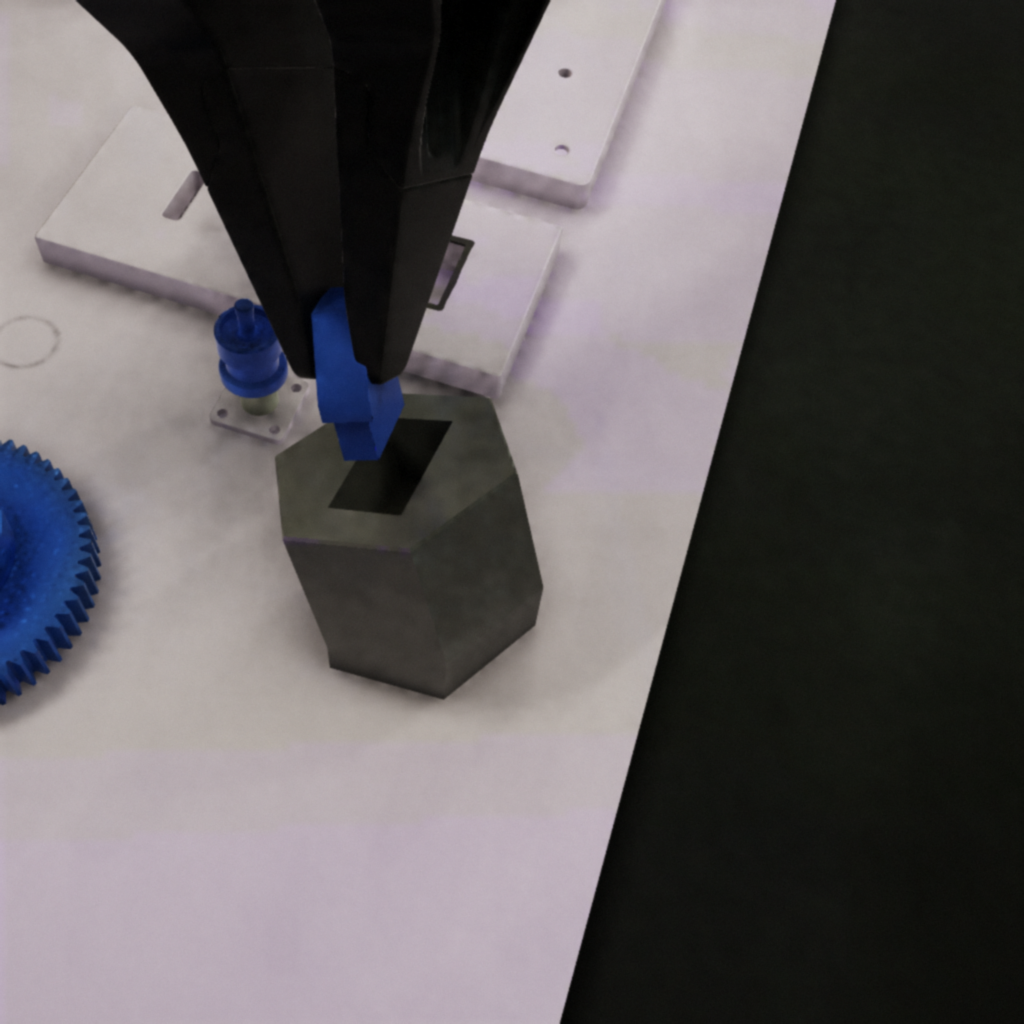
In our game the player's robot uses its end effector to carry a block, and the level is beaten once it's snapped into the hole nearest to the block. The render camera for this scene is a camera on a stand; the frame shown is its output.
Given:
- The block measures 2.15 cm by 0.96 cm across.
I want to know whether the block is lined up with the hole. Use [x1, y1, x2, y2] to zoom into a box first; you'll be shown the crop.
[210, 220, 630, 640]
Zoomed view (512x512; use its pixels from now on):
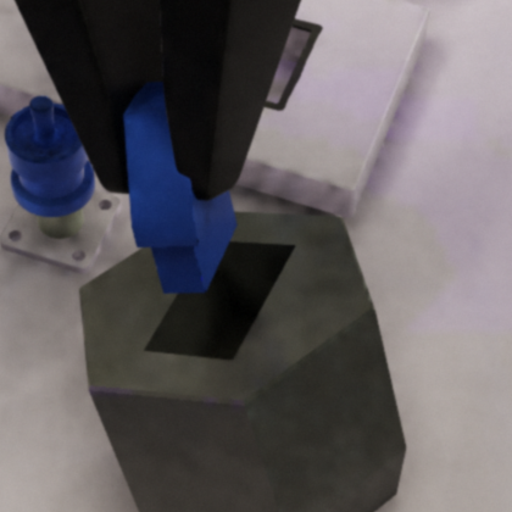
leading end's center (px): (201, 258)
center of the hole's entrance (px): (220, 297)
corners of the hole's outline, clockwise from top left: (209, 240), (295, 245), (233, 360), (141, 352)
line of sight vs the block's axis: 60 deg
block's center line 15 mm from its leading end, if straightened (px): (174, 175)
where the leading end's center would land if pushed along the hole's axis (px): (215, 303)

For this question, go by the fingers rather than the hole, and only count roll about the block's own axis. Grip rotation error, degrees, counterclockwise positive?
+10°

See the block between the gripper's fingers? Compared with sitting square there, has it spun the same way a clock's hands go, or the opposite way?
It has spun the opposite way to a clock's hands, by 10°.

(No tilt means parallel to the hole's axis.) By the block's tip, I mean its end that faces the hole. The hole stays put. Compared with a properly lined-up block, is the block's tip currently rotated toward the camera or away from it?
The tip is rotated 5° toward the camera.

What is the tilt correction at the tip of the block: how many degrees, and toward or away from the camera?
5° away from the camera

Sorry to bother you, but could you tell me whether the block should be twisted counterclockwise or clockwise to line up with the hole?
Clockwise

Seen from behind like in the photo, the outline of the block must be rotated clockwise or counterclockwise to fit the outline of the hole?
clockwise

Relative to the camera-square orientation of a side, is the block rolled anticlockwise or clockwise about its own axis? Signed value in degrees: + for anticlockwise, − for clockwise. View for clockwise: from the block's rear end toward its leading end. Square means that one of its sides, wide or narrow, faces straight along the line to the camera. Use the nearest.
-22

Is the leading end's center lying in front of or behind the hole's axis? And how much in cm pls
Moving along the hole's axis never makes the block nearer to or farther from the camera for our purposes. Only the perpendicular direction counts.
0.1 cm in front

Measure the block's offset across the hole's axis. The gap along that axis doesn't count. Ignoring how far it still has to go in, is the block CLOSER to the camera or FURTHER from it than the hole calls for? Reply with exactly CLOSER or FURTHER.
CLOSER

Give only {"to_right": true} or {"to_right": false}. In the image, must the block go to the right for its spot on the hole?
{"to_right": true}

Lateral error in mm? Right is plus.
-1 mm
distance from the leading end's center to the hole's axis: 0.2 cm
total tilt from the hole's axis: 6 deg
